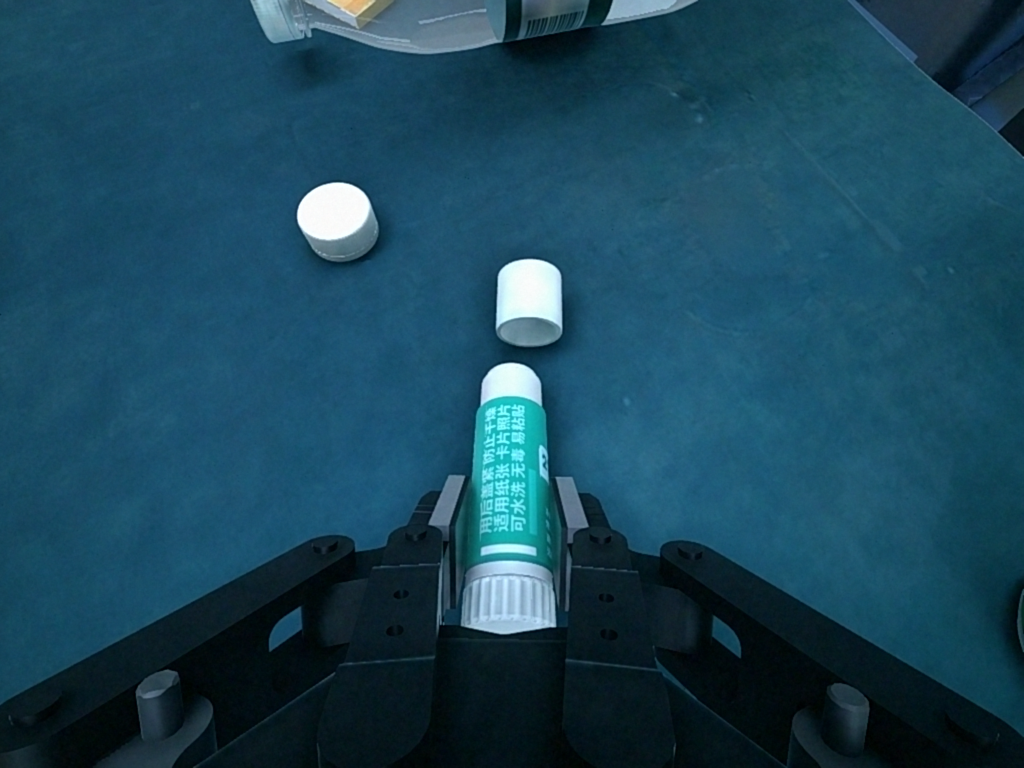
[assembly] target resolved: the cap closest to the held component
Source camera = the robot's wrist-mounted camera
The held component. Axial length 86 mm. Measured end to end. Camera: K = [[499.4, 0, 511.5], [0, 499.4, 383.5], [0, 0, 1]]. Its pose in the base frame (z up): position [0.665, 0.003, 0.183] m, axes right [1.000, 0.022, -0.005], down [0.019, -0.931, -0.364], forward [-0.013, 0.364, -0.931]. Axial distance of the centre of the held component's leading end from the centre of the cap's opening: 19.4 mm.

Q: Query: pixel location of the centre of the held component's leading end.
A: (511, 380)
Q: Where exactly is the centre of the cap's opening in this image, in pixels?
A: (529, 332)
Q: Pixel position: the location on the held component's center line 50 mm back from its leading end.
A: (509, 505)
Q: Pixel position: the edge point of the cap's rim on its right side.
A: (557, 333)
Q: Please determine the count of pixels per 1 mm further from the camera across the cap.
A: 1.2
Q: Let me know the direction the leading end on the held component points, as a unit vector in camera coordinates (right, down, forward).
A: [0.01, -0.76, 0.65]
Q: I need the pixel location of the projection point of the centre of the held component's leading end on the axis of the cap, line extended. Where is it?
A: (528, 380)
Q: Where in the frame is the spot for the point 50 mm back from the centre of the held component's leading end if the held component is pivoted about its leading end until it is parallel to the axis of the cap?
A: (508, 519)
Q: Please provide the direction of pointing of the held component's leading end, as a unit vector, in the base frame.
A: [-0.01, 0.95, -0.32]
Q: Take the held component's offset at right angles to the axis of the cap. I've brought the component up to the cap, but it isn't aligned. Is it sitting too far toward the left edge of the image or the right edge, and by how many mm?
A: The left edge, 6.2 mm
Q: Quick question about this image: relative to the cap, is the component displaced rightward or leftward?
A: It's displaced leftward.
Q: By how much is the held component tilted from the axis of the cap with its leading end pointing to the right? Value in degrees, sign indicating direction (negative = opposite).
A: -1
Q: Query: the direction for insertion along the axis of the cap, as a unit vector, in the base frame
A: [0.00, 1.00, 0.00]
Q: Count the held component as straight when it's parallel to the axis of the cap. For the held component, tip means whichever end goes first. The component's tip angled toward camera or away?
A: away
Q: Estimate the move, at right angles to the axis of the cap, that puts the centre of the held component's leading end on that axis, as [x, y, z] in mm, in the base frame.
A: [6.2, 0.0, 0.3]
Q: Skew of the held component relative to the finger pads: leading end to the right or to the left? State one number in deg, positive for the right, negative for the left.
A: 0
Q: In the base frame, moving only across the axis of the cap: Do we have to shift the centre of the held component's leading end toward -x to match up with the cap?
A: No
